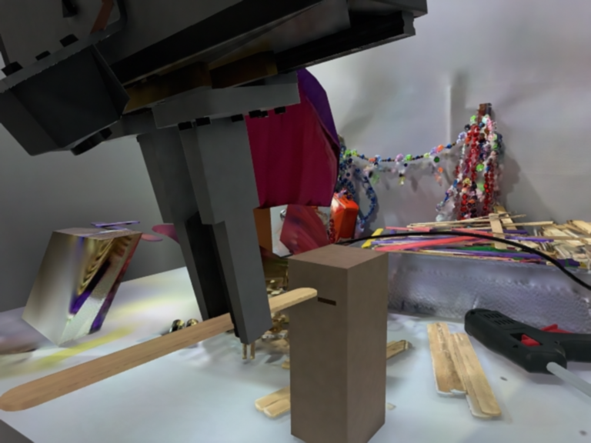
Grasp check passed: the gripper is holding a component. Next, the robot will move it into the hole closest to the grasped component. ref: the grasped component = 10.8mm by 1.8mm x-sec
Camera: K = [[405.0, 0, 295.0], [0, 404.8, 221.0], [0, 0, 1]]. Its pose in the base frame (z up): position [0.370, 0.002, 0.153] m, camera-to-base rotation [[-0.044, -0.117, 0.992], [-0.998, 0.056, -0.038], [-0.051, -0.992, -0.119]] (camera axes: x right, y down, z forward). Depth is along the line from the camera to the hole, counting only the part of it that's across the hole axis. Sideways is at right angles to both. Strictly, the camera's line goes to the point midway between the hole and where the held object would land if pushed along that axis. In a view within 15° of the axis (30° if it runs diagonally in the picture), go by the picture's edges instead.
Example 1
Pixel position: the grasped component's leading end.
(312, 289)

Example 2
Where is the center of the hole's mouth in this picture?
(326, 301)

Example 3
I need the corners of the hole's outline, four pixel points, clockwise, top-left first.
(317, 296), (336, 301), (336, 305), (317, 301)

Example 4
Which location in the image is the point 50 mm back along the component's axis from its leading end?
(233, 319)

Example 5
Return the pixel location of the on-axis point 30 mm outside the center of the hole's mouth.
(289, 319)

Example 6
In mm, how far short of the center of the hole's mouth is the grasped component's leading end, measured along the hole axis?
15.8 mm

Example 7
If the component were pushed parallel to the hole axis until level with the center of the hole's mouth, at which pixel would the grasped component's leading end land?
(331, 282)

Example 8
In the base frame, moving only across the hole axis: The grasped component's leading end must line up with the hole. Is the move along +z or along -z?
-z

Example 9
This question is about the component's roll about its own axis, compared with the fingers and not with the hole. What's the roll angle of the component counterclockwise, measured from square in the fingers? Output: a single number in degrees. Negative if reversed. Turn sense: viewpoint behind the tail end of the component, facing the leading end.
-3.0

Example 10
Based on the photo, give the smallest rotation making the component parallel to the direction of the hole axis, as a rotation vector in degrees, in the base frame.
[-1, -2, 0]

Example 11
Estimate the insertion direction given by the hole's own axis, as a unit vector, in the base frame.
[0.75, -0.66, 0.00]

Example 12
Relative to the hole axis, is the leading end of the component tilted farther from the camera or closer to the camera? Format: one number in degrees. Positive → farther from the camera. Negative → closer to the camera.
1.3

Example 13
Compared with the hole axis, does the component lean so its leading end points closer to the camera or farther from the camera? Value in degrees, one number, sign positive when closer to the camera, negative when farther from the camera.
-1.3

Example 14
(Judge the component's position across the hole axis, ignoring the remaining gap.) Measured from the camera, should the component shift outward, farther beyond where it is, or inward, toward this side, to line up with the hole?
Outward

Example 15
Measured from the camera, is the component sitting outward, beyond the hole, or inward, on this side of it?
Inward
